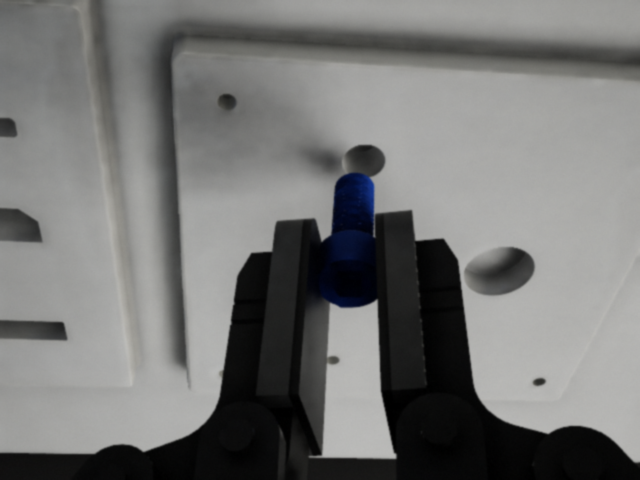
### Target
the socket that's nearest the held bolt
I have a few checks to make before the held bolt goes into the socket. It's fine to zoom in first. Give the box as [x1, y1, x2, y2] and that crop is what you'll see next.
[240, 100, 450, 310]
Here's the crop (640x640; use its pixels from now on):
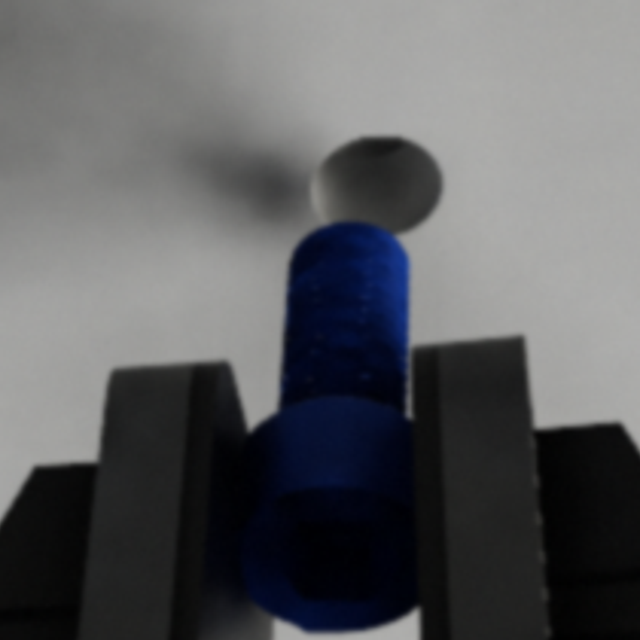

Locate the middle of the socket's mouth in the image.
[377, 189]

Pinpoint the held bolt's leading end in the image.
[349, 266]

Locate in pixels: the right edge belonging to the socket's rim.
[441, 181]

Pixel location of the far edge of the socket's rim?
[382, 238]

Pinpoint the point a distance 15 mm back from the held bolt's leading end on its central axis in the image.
[342, 413]

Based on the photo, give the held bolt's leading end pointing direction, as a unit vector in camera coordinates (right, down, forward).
[0.06, -0.67, 0.74]

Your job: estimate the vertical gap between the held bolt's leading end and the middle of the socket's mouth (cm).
0.60

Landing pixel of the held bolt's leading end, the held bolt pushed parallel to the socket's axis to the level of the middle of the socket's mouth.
[343, 211]

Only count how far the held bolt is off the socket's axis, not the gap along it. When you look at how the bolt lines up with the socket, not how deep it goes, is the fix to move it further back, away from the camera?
No

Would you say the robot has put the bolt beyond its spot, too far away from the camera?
Yes

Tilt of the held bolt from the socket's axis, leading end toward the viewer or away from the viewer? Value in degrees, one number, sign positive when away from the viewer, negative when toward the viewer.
2

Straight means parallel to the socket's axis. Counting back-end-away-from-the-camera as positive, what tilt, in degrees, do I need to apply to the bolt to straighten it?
2 degrees

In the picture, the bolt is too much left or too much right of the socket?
Too much left

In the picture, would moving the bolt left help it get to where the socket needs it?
No
